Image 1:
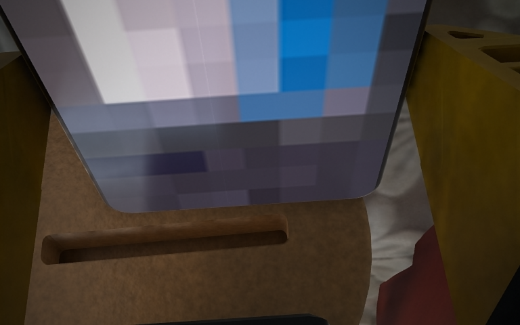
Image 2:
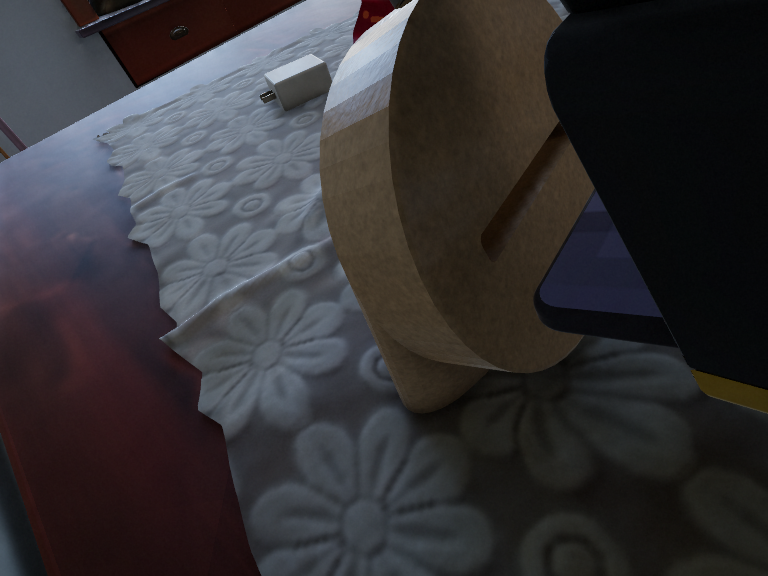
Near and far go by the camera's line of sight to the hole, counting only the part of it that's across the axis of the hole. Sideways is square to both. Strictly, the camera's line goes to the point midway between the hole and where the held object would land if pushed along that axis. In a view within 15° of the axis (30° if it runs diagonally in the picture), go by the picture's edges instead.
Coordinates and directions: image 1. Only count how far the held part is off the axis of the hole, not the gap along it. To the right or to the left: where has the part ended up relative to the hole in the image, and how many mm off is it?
To the right, 26.5 mm
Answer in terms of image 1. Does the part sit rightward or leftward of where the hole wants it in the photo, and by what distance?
Rightward, 26.5 mm
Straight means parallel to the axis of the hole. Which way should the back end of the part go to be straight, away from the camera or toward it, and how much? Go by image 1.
Toward the camera, 5 degrees.
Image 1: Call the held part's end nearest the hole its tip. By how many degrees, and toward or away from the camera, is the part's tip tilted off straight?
5 degrees, toward the camera.
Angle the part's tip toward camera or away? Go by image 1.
away
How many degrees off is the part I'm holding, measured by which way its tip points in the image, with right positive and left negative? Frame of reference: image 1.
-3°
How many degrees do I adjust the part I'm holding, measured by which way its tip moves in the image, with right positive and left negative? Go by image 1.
3°
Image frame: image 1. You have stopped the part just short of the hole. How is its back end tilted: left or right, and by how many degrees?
Right, 3°
